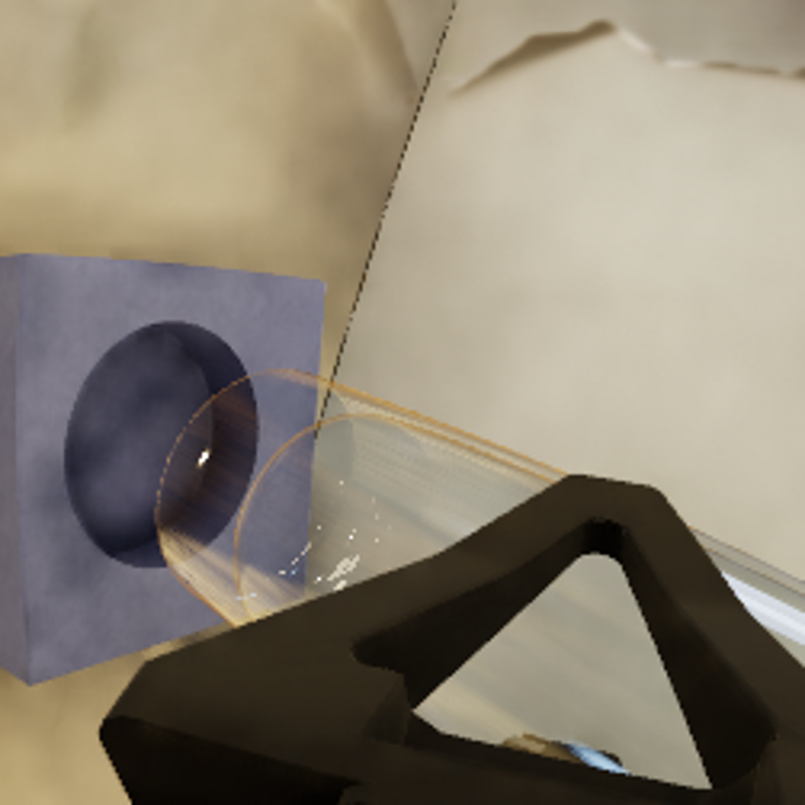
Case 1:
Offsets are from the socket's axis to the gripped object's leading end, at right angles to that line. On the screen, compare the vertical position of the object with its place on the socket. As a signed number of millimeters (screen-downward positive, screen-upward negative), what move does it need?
-4.7 mm

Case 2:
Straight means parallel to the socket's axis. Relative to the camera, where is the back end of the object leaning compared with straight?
Toward the camera

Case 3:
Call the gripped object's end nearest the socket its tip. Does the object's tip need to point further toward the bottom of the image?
Yes

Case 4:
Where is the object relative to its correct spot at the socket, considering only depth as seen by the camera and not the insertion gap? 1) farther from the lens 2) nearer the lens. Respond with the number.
1

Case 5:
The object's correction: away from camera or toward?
Toward the camera.
